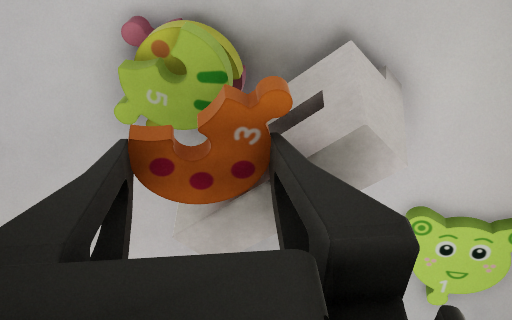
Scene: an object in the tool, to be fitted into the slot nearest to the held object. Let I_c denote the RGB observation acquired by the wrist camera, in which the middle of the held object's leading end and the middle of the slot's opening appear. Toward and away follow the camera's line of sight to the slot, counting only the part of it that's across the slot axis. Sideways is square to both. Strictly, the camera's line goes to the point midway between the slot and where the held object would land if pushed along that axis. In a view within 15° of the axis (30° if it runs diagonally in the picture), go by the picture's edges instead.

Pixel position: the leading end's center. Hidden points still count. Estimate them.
(241, 185)
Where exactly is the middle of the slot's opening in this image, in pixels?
(271, 131)
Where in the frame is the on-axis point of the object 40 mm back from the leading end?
(171, 119)
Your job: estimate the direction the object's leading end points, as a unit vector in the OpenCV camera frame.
[0.56, 0.58, 0.60]
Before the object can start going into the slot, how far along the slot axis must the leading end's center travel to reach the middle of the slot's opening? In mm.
1.3 mm
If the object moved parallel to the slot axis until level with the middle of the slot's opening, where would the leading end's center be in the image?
(243, 187)
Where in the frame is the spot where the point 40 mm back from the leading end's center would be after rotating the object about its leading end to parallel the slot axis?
(159, 125)
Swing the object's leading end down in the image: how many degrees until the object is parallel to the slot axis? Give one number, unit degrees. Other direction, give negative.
-5.9
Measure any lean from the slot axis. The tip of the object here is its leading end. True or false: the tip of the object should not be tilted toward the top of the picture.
False
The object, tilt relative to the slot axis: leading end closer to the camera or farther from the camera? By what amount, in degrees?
farther, 5.4 degrees
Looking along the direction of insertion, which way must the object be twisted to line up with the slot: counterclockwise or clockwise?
clockwise
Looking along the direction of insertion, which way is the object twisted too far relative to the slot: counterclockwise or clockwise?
counterclockwise
